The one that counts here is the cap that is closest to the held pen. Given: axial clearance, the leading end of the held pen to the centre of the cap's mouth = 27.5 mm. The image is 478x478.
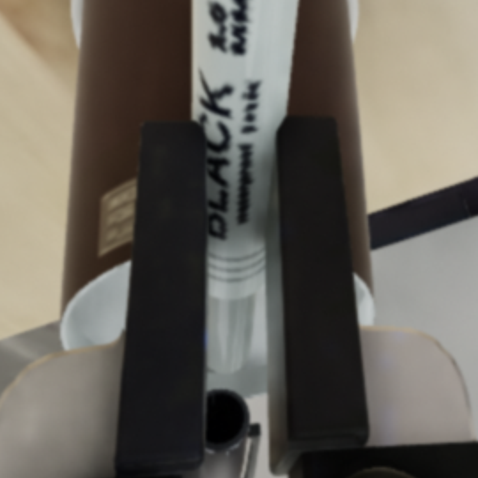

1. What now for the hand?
It's lined up and straight, so push it straight in.
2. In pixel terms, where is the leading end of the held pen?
[226, 349]
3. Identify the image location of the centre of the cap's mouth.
[219, 417]
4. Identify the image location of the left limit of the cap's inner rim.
[194, 416]
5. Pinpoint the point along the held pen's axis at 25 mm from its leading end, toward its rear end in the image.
[230, 271]
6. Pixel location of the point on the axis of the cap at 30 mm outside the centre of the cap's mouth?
[226, 342]
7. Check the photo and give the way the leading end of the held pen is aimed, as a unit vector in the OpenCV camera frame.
[-0.12, 0.75, 0.65]
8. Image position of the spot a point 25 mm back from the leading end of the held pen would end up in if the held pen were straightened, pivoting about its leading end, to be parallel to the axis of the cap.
[233, 268]
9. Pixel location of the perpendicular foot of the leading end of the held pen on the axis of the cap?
[225, 350]
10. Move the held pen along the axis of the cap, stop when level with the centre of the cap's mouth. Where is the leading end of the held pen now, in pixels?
[220, 417]
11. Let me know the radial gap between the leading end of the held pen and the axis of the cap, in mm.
0.1
